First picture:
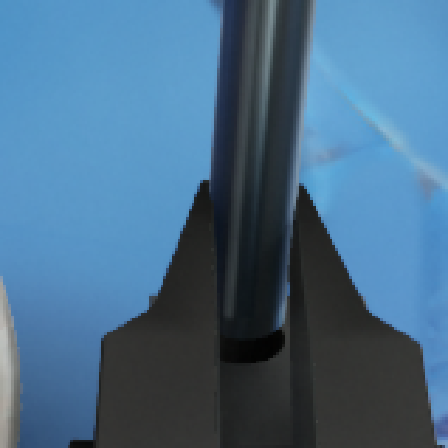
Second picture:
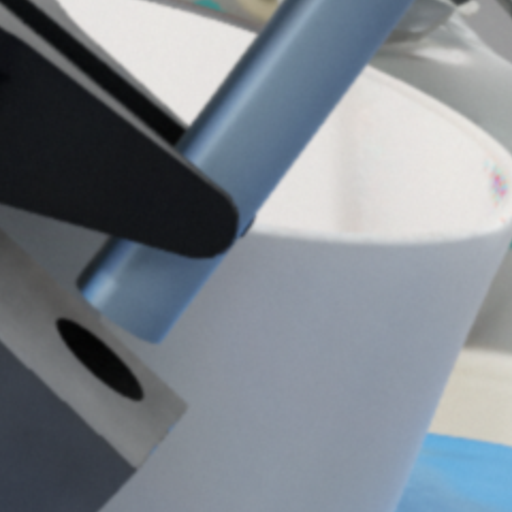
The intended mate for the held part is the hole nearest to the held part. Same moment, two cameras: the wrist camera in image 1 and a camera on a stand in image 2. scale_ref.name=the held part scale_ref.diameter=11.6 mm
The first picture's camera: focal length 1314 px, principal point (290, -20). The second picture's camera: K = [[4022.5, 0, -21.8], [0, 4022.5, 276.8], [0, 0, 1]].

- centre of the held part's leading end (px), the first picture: (242, 311)
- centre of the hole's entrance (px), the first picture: (238, 336)
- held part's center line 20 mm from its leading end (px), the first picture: (253, 188)
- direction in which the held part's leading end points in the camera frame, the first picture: [-0.08, 0.90, 0.42]
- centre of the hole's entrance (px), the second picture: (100, 359)
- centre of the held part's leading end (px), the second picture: (118, 310)
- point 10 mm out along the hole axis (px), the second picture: (160, 295)
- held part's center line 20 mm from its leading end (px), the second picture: (225, 166)
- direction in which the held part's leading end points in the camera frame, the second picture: [-0.57, 0.78, 0.25]
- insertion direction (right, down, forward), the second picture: [-0.65, 0.71, 0.27]
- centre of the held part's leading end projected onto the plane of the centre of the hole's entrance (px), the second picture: (85, 346)
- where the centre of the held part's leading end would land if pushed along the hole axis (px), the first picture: (240, 345)
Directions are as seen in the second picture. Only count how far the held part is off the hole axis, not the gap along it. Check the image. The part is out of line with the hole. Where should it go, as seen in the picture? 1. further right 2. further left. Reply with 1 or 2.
1
